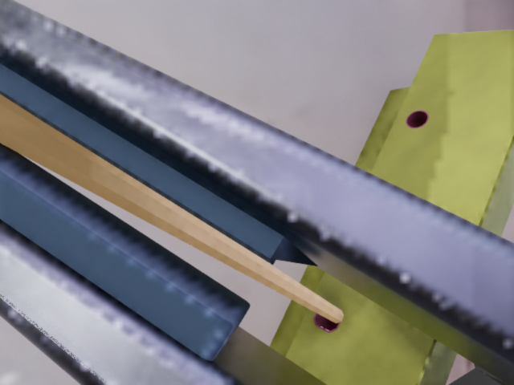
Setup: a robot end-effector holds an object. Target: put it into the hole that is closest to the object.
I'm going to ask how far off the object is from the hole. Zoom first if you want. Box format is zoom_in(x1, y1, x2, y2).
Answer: zoom_in(270, 275, 380, 385)
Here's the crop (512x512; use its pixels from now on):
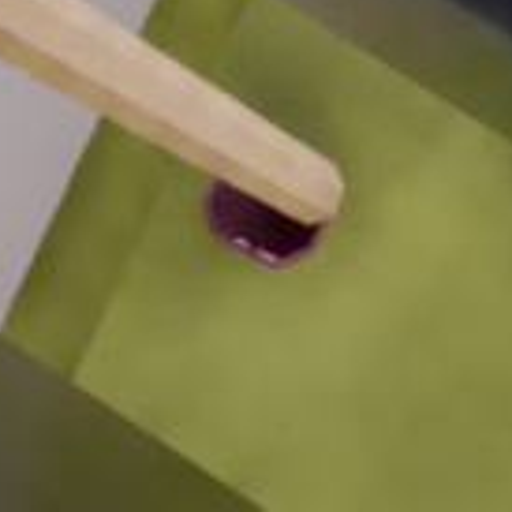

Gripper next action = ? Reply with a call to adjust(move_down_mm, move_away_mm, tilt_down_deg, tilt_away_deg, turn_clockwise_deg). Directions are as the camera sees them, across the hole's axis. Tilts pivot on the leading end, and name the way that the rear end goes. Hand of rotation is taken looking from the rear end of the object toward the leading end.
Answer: adjust(1.9, 3.3, 1, -3, 0)

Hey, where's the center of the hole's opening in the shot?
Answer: x=269, y=200

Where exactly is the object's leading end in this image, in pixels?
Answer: x=306, y=187

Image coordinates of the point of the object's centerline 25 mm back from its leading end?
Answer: x=113, y=74

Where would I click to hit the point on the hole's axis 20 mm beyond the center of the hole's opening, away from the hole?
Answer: x=129, y=130

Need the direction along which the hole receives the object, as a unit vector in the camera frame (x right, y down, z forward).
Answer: [0.55, 0.44, 0.71]

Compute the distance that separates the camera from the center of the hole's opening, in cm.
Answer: 13.4 cm

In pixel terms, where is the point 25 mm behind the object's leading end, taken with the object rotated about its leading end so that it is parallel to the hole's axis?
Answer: x=126, y=91

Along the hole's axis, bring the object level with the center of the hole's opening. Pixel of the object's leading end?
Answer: x=320, y=195
